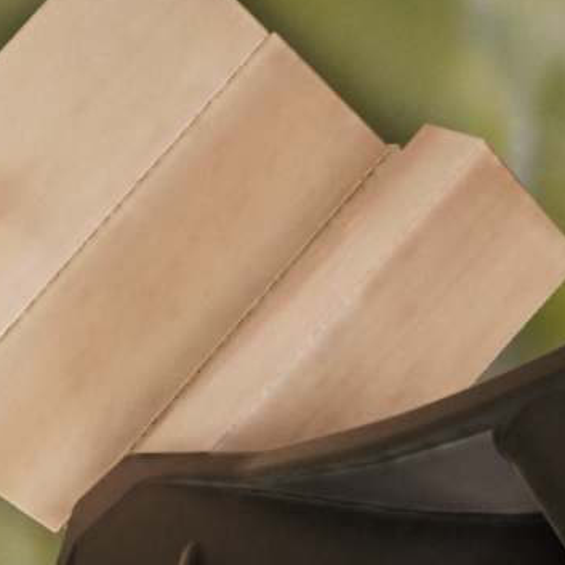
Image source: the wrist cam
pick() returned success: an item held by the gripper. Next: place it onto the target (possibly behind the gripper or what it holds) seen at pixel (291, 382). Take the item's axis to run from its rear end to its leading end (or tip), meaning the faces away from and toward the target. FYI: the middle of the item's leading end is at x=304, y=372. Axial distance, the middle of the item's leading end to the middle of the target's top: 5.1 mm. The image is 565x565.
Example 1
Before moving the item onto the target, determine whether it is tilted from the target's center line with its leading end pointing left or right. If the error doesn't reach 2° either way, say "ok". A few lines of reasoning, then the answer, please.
Leading end at x=304, y=372
10 mm back along its center line: x=330, y=403
If it were straight, that would be at x=324, y=393
The difference has a component of 6.1 px right
At about 7.22 px/mm, that's 6.1 / 7.22 = 0.8 mm
Its rear end leans asin(0.8 / 10) = 5° that way, so its leading end points left
Answer: left
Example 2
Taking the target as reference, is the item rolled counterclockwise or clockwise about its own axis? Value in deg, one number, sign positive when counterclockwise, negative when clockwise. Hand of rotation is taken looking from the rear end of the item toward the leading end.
1
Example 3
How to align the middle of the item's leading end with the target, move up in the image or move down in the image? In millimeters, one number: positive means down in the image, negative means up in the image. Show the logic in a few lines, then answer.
Leading end at x=304, y=372, target at x=291, y=382
Gap along the axis ≈ 5.1 mm
Pushed straight on, it lands at x=295, y=363
Its miss has a component of 18.9 px up in the image
Scale that way ≈ 6.41 px/mm
Offset = 18.9 / 6.41 = 2.9 mm
Answer: 2.9
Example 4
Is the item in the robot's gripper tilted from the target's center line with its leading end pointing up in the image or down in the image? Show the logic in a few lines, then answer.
Leading end at x=304, y=372
10 mm back along its center line: x=330, y=403
If it were straight, that would be at x=324, y=393
The difference has a component of 10.8 px down in the image
At about 7.23 px/mm, that's 10.8 / 7.23 = 1.5 mm
Its rear end leans asin(1.5 / 10) = 9° that way, so its leading end points up in the image
Answer: up
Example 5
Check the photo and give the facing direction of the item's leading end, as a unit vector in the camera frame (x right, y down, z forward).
[-0.33, -0.30, 0.89]
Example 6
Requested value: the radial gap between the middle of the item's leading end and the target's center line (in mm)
3.0 mm
